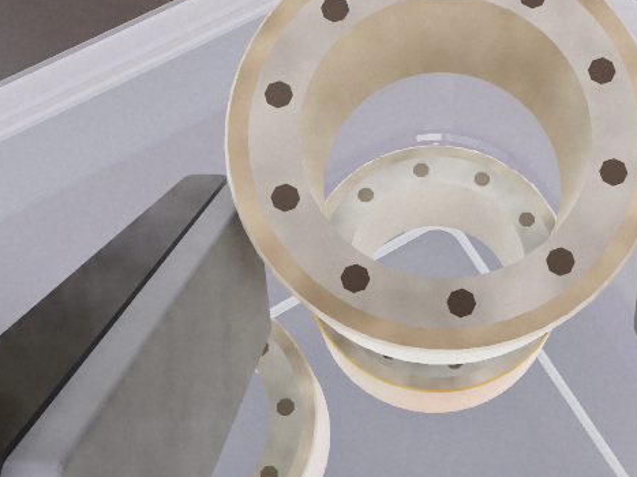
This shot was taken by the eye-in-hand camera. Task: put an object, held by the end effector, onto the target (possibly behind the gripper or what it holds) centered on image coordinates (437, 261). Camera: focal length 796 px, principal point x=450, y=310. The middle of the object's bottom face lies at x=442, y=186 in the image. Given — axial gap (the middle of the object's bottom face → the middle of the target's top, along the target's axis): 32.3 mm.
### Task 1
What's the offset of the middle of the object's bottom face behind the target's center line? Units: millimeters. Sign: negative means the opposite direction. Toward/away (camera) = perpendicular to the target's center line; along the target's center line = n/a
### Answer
-3
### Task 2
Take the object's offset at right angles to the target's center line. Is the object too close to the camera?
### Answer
Yes.
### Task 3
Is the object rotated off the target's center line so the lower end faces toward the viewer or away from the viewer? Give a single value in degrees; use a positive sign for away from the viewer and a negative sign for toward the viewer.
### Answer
10
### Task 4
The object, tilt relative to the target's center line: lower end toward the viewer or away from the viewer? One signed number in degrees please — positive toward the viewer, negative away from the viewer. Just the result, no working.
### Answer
-10
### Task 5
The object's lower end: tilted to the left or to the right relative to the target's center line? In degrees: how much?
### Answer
0 deg
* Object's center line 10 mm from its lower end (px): x=444, y=159
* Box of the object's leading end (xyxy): [262, 17, 619, 364]
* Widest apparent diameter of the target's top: 266 px
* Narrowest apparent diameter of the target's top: 247 px
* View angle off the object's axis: 16 deg
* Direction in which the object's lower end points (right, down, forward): [-0.03, 0.12, 0.99]
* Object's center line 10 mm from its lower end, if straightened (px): x=445, y=142
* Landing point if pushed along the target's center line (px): x=436, y=279
